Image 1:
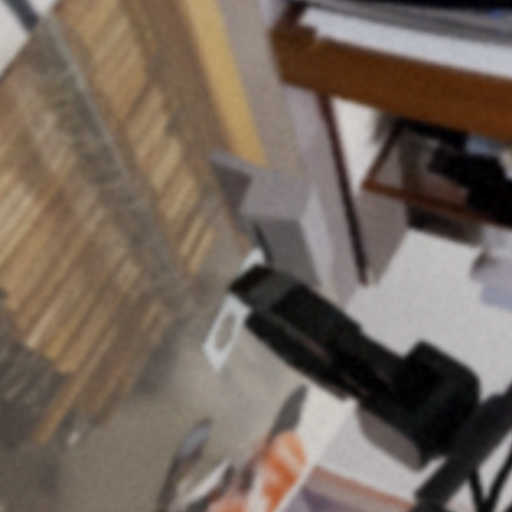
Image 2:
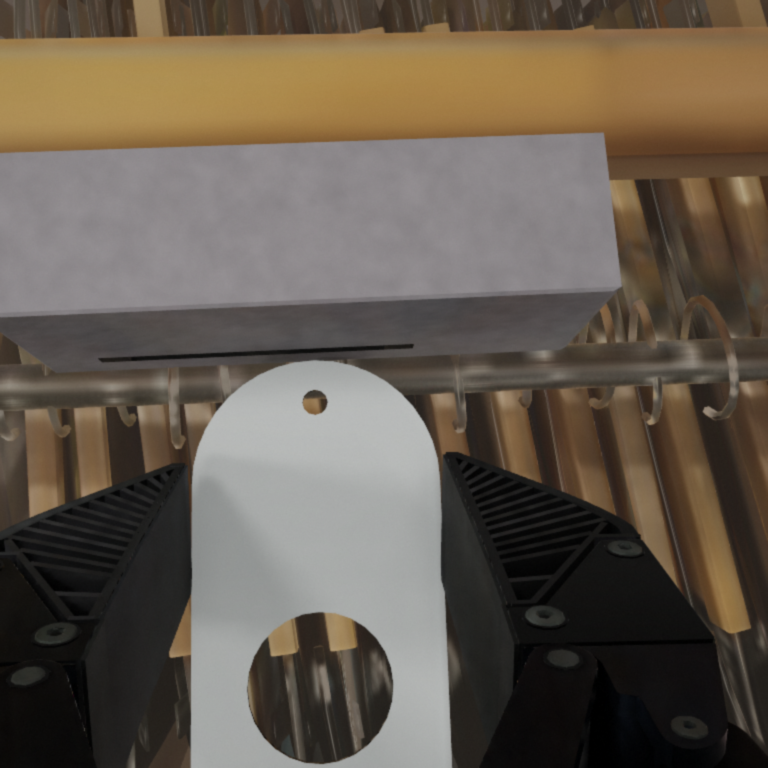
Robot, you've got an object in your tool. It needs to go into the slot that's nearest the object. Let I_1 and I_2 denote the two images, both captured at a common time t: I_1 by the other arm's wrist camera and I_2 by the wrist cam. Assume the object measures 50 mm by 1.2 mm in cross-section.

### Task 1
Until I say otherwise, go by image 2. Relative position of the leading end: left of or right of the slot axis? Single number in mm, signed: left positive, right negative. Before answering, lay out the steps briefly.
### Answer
Leading end at (314, 360), slot at (257, 353)
Gap along the axis ≈ 1.4 mm
Pushed straight in, it lands at (314, 354)
Its miss has a component of 56.0 px right
Scale that way ≈ 4.9 px/mm
Offset = 56.0 / 4.9 = 11.4 mm
Final answer: -11.4
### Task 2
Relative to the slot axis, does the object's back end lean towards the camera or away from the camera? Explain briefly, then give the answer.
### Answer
If it were straight, the object would be seen about 76° from end-on
It's seen about 79° from end-on
Its back end leans 79 - 76 = 3° away from the camera, so its leading end points towards the camera
Final answer: away
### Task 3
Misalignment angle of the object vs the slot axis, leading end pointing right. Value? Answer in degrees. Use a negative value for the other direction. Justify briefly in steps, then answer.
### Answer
Leading end at (314, 360)
50 mm back along its center line: (319, 608)
If it were straight, that would be at (324, 609)
The difference has a component of 5.4 px left
At about 5.1 px/mm, that's 5.4 / 5.1 = 1.1 mm
Its back end leans asin(1.1 / 50) = 1° that way, so its leading end points right
Final answer: 1
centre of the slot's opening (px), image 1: (263, 244)
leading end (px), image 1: (261, 252)
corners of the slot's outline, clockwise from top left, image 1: (254, 227), (258, 227), (271, 260), (267, 260)
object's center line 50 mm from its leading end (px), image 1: (232, 313)
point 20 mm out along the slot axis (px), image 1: (253, 269)
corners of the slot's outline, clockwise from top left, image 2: (127, 357), (384, 345), (384, 349), (131, 360)
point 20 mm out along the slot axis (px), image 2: (260, 450)
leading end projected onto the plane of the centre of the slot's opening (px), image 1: (262, 250)
